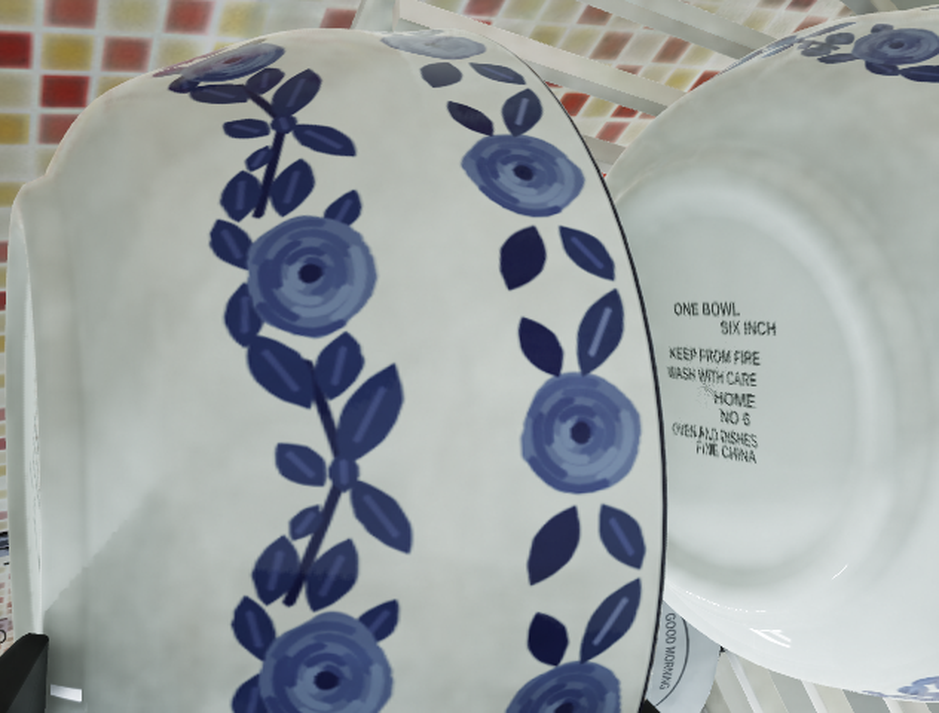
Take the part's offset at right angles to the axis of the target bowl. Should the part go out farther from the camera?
No
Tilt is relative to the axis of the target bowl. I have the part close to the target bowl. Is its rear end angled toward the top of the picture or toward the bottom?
Top
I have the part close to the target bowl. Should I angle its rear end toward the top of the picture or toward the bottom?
Bottom
